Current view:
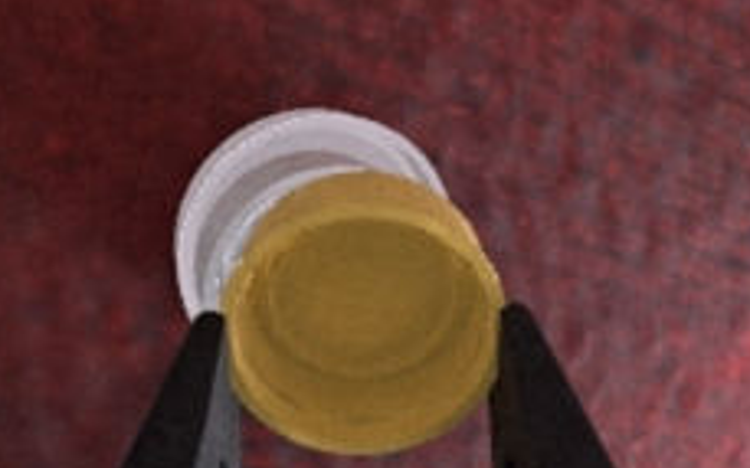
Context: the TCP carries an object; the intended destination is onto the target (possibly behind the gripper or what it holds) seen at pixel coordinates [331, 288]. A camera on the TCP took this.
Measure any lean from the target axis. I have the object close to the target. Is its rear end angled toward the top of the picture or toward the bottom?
Bottom

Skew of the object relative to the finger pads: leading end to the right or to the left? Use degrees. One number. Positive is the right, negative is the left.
0

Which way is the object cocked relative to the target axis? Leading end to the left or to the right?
right

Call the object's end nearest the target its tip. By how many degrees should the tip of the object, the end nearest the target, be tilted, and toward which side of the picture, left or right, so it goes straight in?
18° to the left

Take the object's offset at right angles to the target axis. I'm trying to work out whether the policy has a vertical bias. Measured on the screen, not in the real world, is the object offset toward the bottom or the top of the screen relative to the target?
Top
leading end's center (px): (363, 281)
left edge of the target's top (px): (202, 308)
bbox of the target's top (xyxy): [203, 166, 448, 404]
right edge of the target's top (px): (449, 270)
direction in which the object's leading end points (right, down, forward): [-0.07, -0.39, 0.92]
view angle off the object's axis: 28 degrees
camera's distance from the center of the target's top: 13.0 cm
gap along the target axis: 13.6 mm
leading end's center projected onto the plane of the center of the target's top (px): (331, 245)
